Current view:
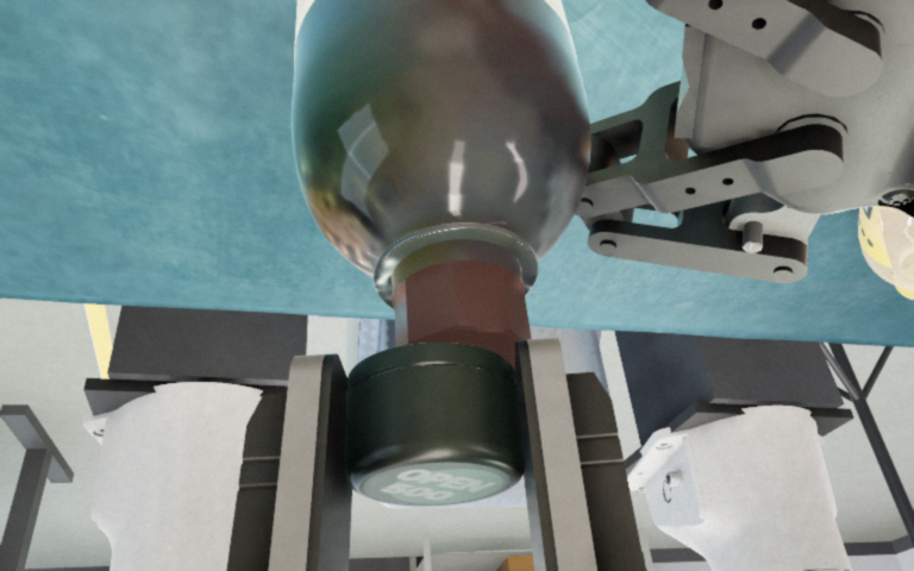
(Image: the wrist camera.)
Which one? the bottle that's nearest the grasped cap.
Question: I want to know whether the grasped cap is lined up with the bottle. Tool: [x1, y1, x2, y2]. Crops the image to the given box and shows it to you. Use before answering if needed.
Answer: [230, 191, 610, 571]
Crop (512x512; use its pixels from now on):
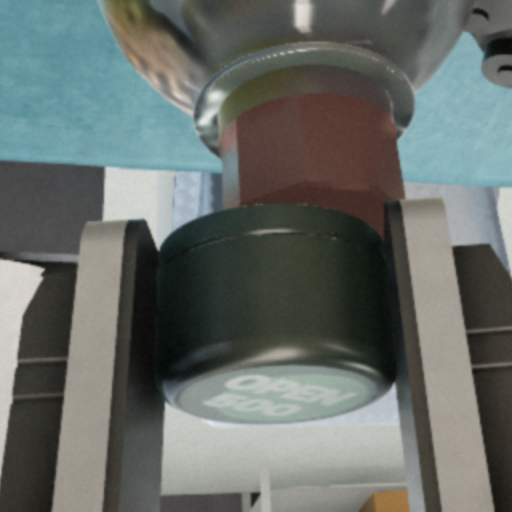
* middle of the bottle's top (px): [315, 227]
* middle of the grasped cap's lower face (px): [271, 253]
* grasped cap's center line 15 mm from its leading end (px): [275, 365]
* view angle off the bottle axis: 62°
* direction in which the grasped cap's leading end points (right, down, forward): [-0.05, -0.85, 0.52]
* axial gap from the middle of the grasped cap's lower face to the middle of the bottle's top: 3 mm
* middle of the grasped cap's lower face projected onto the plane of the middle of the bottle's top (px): [270, 231]
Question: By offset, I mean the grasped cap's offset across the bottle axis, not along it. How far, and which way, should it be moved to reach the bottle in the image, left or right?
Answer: 6 mm right
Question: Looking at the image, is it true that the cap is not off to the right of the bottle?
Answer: Yes
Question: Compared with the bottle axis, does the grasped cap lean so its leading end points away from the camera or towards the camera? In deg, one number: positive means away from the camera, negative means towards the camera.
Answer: -2
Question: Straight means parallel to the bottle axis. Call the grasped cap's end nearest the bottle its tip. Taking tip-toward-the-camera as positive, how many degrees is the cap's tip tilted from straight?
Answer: 2 degrees
